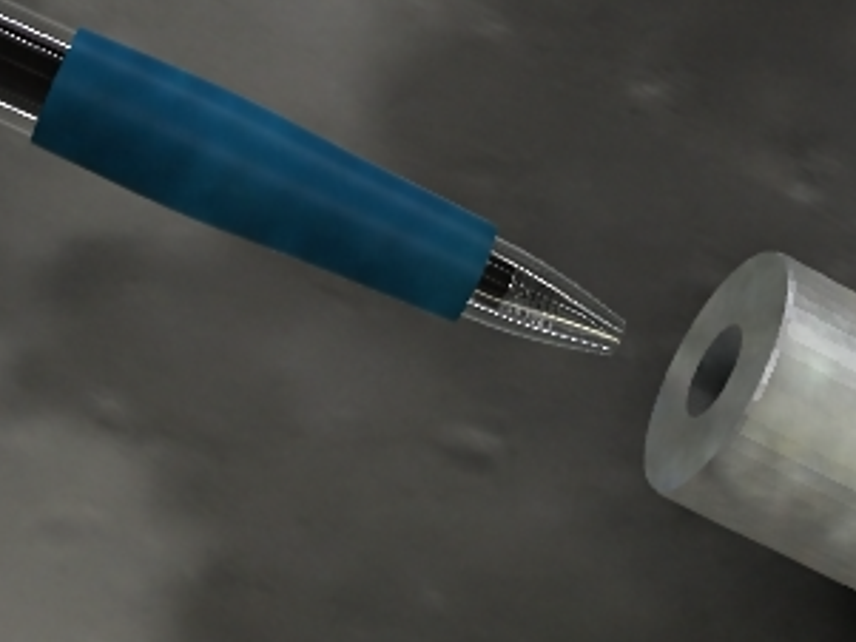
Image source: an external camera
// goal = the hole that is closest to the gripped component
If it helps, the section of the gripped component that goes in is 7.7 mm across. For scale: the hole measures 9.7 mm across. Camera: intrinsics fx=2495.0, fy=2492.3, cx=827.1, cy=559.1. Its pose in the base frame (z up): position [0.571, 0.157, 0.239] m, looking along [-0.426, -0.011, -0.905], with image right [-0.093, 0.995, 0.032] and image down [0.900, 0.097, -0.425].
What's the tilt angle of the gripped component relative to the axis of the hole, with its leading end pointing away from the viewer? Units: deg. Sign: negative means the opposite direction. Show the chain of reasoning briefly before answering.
If it were straight, the gripped component would be seen about 73° from end-on
It's seen about 79° from end-on
Its rear end leans 79 - 73 = 6° away from the viewer, so its leading end points toward the viewer
Answer: -6
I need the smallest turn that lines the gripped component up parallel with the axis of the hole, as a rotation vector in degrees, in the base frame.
[-7, 1, 1]
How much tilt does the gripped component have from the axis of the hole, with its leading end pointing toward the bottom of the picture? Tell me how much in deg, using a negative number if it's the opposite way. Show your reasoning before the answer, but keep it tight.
Leading end at (617, 338)
50 mm back along its center line: (102, 105)
If it were straight, that would be at (115, 81)
The difference has a component of 28.0 px toward the bottom of the picture
At about 11.59 px/mm, that's 28.0 / 11.59 = 2.4 mm
Its rear end leans asin(2.4 / 50) = 3° that way, so its leading end points toward the top of the picture
Answer: -3
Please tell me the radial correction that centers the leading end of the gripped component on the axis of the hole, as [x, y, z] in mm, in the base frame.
[0.0, 1.3, 2.2]
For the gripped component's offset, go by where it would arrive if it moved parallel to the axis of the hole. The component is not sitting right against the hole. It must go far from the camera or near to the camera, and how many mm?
Near to the camera, by 2.1 mm.
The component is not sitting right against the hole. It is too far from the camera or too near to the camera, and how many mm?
Too far from the camera, by 2.1 mm.
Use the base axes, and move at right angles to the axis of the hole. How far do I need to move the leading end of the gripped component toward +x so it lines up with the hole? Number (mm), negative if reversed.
0.0
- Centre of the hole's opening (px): (714, 370)
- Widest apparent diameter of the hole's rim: 103 px
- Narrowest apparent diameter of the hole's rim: 34 px
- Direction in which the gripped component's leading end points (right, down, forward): [0.88, 0.38, 0.30]
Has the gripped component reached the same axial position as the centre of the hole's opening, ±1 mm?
No
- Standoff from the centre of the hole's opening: 9.1 mm
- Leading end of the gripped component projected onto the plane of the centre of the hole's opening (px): (700, 381)
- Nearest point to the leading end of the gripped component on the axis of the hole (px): (630, 327)
